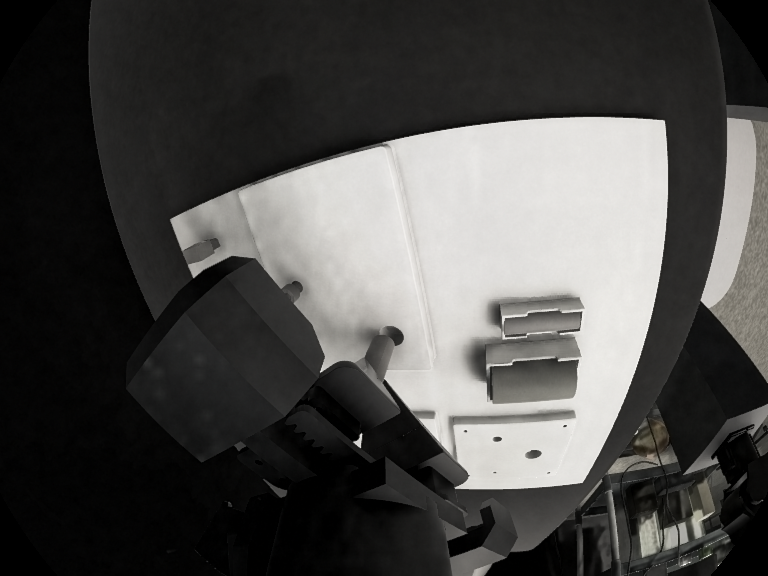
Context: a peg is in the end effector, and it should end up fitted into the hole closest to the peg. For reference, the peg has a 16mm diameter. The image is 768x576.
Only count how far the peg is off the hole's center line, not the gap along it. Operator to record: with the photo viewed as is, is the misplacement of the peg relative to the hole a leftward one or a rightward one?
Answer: Leftward
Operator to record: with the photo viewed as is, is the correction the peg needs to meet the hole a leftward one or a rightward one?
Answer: Rightward
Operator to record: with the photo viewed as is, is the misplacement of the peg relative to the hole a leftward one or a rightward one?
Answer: Leftward
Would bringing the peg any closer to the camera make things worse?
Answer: No
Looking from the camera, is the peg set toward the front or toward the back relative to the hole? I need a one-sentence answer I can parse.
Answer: It is set toward the back.
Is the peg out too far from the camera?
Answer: Yes
